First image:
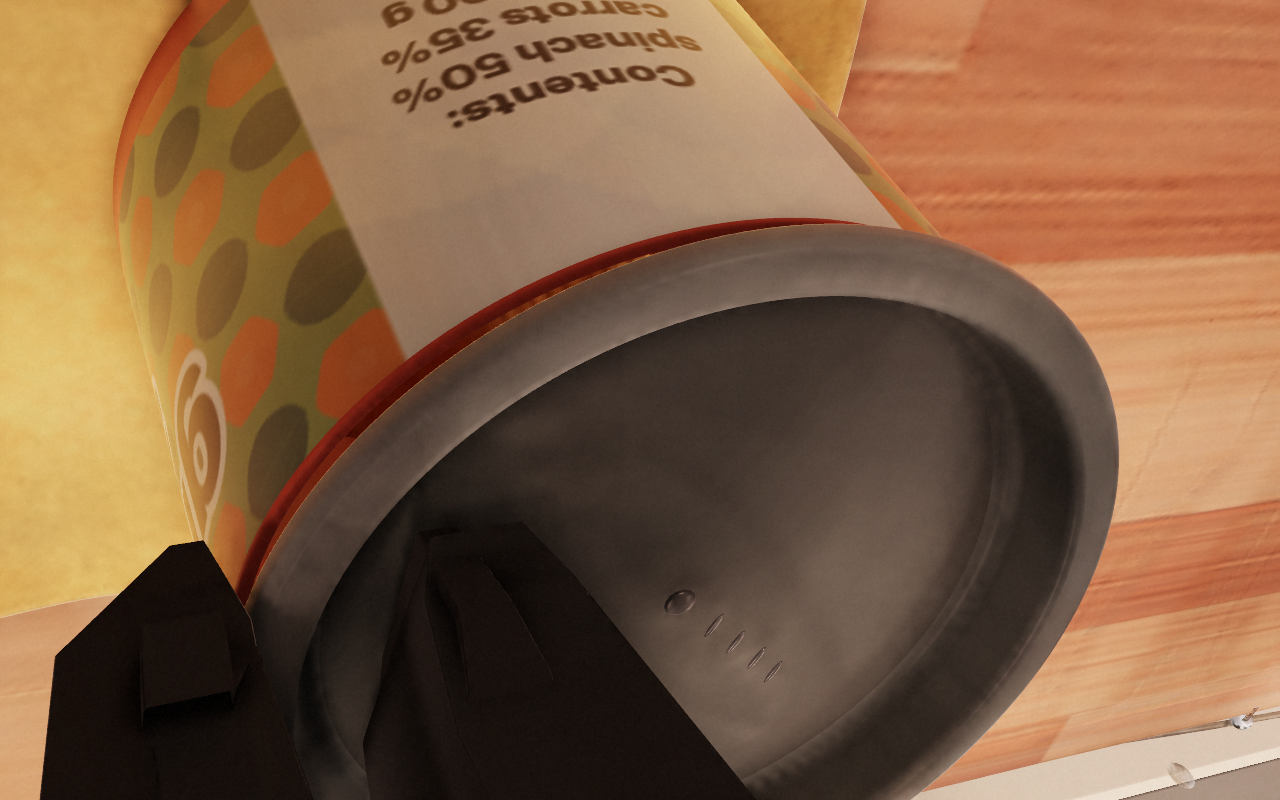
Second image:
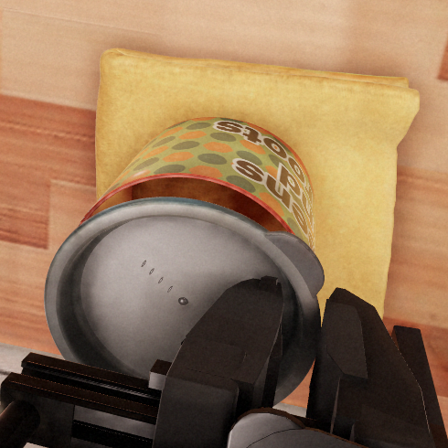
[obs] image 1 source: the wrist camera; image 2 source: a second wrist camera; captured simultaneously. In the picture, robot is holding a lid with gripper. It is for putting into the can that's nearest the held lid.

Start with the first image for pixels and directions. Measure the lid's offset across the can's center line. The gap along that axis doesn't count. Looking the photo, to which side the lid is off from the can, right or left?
Right
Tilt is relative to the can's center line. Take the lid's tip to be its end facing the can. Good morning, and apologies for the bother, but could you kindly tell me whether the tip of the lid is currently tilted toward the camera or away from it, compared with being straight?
Away
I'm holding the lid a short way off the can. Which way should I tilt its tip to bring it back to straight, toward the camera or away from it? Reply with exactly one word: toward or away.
toward
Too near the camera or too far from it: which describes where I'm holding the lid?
Too near the camera.
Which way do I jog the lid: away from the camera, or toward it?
away
